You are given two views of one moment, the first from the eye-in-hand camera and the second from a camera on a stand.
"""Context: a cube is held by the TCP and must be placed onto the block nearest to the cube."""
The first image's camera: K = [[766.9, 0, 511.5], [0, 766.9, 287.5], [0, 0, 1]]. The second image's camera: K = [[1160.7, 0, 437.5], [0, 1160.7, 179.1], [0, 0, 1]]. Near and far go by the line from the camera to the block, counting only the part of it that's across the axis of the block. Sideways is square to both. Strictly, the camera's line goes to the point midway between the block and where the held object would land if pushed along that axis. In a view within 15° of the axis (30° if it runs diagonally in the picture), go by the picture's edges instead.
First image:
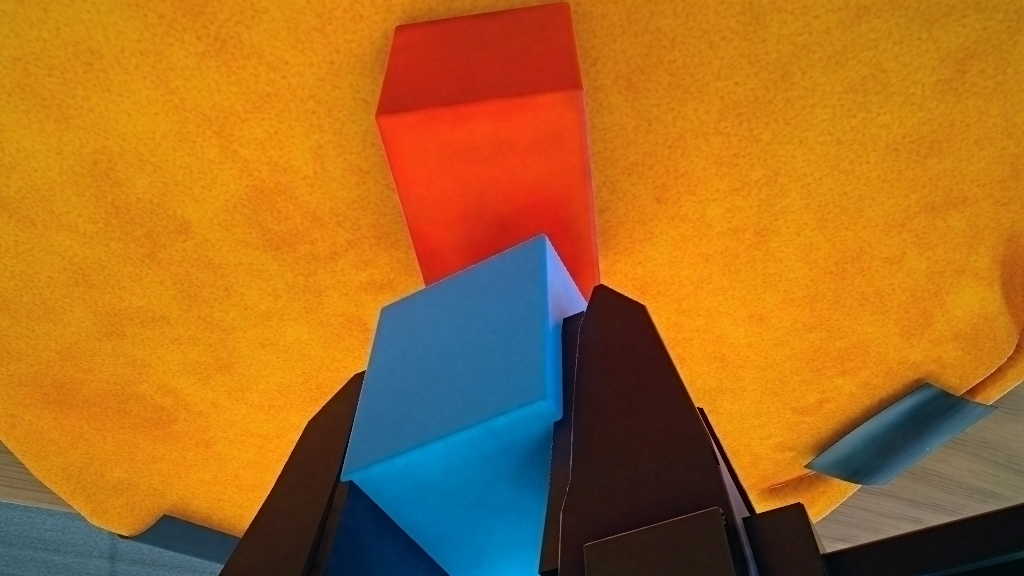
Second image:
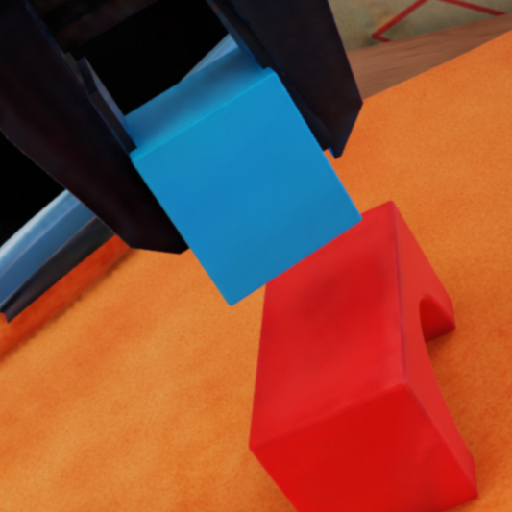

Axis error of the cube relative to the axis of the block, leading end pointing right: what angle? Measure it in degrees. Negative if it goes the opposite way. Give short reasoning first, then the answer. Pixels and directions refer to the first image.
Leading end at (509, 344)
20 mm back along its center line: (506, 454)
If it were straight, that would be at (511, 462)
The difference has a component of 4.7 px left
At about 8.1 px/mm, that's 4.7 / 8.1 = 0.6 mm
Its back end leans asin(0.6 / 20) = 2° that way, so its leading end points right
So: 2
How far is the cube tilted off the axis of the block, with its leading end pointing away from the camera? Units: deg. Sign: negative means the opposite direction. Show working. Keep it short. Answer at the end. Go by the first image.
If it were straight, the cube would be seen about 47° from end-on
It's seen about 42° from end-on
Its back end leans 47 - 42 = 5° closer to the camera, so its leading end points farther from the camera
So: 5
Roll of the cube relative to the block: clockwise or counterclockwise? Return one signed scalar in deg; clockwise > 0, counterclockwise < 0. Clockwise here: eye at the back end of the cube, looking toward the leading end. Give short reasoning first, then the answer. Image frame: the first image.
Across its leading end, its midline runs from (432, 373) to (593, 312)
Matched to the block, that would run from (420, 352) to (600, 335)
So it's rolled about 20° counterclockwise
So: -20
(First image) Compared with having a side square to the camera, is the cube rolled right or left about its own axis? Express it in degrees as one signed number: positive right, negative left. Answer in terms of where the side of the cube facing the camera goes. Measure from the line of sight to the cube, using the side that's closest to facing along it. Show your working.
Across its leading end, its midline runs from (432, 373) to (593, 312)
Square to the camera, that would run from (418, 341) to (600, 346)
So it's rolled about 29° left
So: -29
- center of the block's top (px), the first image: (508, 263)
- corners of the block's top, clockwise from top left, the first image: (372, 116), (585, 87), (609, 371), (453, 387)
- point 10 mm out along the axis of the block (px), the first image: (508, 307)
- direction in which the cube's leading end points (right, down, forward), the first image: [0.02, -0.62, 0.79]
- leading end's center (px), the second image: (279, 236)
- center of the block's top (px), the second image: (327, 309)
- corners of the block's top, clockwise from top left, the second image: (267, 253), (392, 197), (405, 381), (245, 448)
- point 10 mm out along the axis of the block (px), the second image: (300, 269)
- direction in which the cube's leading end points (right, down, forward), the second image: [0.45, 0.81, 0.39]
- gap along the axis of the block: 17.7 mm
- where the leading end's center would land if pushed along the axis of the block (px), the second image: (327, 309)
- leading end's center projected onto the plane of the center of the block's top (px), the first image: (508, 263)
